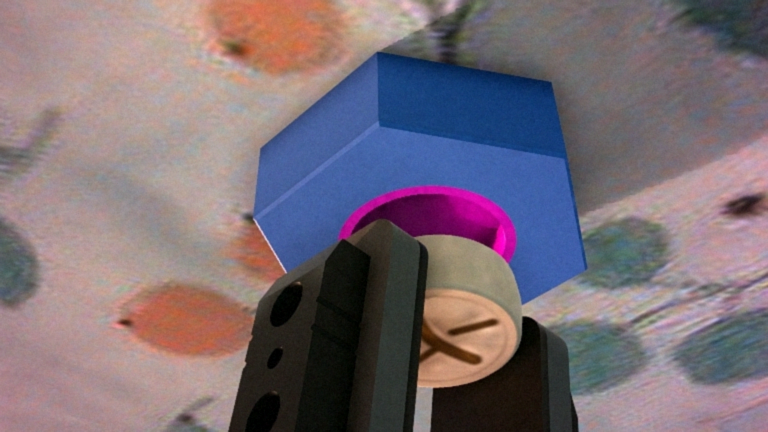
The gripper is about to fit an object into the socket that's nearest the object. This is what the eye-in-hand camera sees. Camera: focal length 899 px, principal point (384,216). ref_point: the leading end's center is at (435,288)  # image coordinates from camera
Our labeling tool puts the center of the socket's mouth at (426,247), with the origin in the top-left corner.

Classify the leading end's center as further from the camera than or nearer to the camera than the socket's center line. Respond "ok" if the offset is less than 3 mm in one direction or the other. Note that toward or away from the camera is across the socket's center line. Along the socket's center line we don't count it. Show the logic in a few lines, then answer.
Leading end at (435,288), socket at (426,247)
Gap along the axis ≈ 13.2 mm
Pushed straight in, it lands at (430,222)
Its miss has a component of 24.0 px nearer to the camera
Scale that way ≈ 3.9 px/mm
Offset = 24.0 / 3.9 = 6.2 mm
So: Nearer

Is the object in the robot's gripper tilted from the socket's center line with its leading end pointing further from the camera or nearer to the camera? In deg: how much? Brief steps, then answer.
Leading end at (435,288)
10 mm back along its center line: (437,340)
If it were straight, that would be at (438,343)
The difference has a component of 2.8 px nearer to the camera
At about 3.82 px/mm, that's 2.8 / 3.82 = 0.7 mm
Its back end leans asin(0.7 / 10) = 4° that way, so its leading end points further from the camera
So: Further, 4 deg

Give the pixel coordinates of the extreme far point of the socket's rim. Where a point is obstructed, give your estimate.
(429,293)

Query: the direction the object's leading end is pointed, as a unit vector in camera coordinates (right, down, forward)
[0.00, -0.70, 0.71]

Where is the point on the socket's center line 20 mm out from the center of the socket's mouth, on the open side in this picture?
(432,348)

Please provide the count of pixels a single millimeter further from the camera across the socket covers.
3.8
